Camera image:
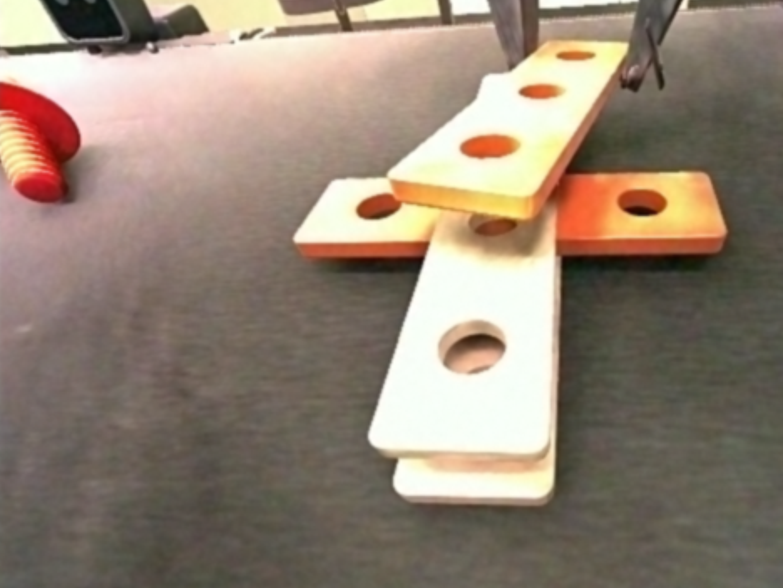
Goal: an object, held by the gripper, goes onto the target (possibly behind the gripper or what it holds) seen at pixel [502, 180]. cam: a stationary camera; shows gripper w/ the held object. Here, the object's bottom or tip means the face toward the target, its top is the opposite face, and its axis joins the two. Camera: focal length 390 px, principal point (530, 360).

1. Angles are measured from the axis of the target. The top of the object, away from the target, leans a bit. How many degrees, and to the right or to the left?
2° to the right

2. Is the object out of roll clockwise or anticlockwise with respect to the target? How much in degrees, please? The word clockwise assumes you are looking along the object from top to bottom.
15° clockwise

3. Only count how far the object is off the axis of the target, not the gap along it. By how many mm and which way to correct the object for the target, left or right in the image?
12.4 mm left

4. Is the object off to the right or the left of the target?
It's off to the right.

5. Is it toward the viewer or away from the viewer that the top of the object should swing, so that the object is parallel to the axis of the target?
toward

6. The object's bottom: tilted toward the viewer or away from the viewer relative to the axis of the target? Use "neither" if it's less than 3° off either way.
toward

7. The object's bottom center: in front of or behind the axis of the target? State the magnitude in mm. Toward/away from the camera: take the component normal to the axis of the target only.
18.8 mm behind

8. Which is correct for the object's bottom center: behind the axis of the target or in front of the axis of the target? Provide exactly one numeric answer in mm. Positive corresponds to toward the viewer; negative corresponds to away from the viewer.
-18.8

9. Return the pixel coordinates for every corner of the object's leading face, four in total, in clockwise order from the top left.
(389, 203), (548, 57), (631, 61), (533, 224)

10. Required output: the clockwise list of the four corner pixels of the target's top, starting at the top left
(483, 74), (561, 69), (551, 455), (360, 449)

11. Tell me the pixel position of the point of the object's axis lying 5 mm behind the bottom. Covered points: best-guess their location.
(543, 90)

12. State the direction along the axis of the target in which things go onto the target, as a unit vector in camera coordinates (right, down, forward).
[0.07, 0.58, 0.81]

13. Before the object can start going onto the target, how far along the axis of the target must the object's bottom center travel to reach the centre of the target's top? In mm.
7.8 mm

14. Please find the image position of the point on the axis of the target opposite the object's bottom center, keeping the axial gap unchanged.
(498, 150)

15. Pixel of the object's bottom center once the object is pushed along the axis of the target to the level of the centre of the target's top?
(545, 142)
